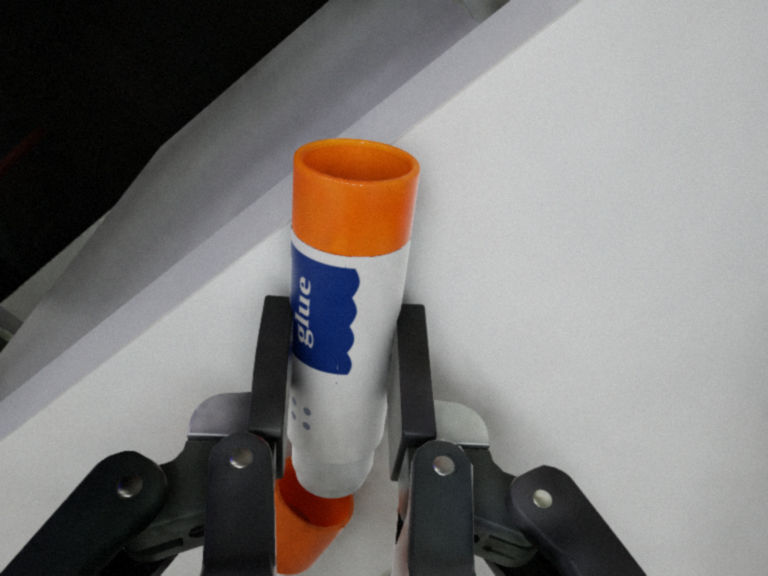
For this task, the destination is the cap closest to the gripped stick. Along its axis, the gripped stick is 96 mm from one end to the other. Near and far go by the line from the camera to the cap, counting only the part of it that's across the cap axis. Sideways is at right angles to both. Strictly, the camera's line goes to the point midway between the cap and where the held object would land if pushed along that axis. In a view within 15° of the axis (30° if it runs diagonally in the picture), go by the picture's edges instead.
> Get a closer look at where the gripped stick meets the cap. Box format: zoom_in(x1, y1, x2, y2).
zoom_in(180, 156, 600, 576)
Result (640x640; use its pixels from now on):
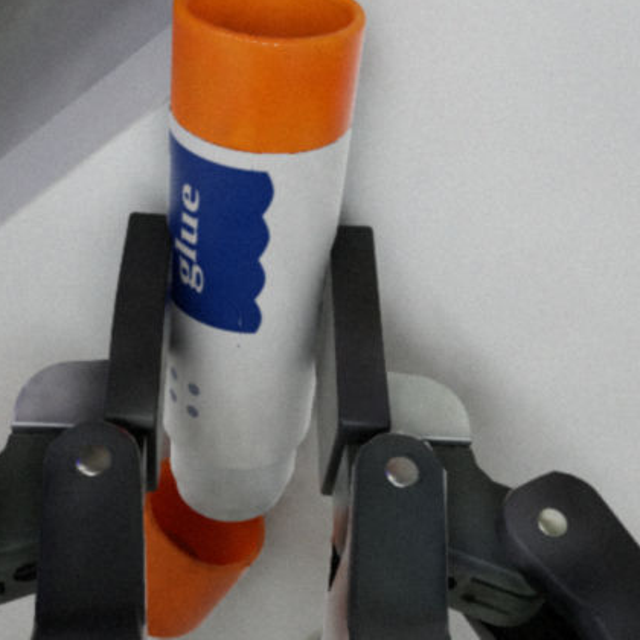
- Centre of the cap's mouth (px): (206, 509)
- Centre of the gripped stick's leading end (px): (231, 476)
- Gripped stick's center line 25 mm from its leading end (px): (239, 380)
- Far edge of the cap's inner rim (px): (231, 475)
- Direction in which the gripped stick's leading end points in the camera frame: [-0.10, 0.84, 0.53]
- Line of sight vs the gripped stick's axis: 41 deg
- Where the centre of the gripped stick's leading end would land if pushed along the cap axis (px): (205, 510)
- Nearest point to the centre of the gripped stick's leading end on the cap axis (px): (231, 476)
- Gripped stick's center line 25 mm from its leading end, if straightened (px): (295, 391)
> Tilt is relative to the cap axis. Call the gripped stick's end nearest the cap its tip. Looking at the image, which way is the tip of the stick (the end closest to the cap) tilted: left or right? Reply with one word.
right
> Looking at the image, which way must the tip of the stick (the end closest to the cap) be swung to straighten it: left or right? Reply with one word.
left
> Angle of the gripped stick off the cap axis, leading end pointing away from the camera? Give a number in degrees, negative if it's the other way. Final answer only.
12
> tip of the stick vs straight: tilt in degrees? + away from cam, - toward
+12°
